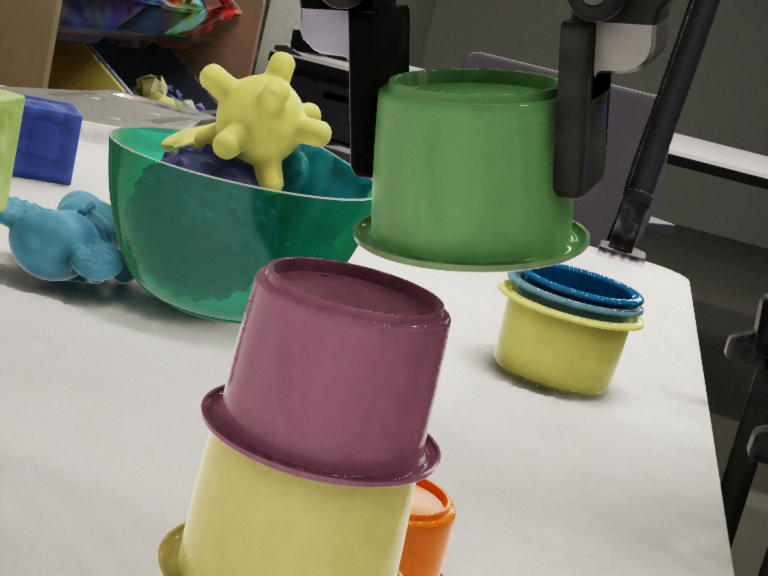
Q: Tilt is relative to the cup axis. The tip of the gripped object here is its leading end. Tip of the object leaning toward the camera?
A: No

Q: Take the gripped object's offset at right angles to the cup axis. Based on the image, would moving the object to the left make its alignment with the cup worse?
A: No

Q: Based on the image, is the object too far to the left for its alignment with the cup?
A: No

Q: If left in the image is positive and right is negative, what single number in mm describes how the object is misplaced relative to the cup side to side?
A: -23.3 mm

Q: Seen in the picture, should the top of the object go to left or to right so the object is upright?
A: right

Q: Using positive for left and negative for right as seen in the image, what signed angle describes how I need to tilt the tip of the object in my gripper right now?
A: 12°

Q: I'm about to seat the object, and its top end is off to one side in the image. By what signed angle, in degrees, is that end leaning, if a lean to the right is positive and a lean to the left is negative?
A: -12°

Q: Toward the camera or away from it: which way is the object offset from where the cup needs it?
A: Away
